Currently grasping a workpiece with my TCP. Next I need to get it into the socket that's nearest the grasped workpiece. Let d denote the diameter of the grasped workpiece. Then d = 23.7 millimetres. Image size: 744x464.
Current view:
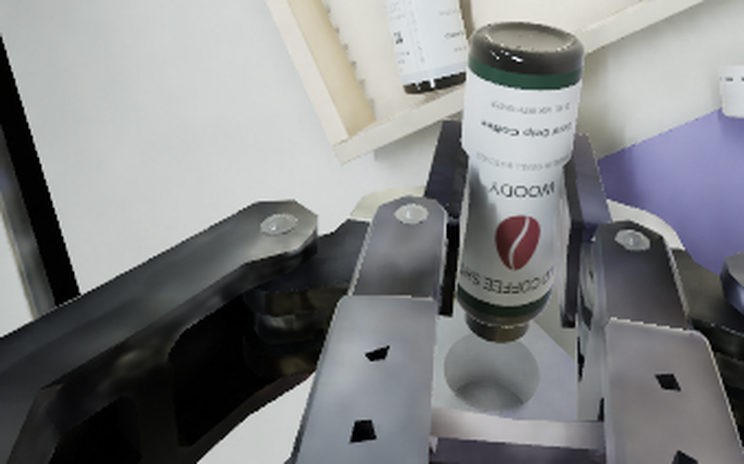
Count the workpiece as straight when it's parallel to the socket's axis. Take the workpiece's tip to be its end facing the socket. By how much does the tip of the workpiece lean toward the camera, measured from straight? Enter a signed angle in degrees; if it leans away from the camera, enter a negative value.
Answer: -2.0°
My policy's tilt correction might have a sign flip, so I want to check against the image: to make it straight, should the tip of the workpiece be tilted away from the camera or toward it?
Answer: The tip should be tilted toward the camera.
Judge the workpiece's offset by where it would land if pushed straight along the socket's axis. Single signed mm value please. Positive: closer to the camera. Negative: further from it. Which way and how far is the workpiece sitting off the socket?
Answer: 6.4
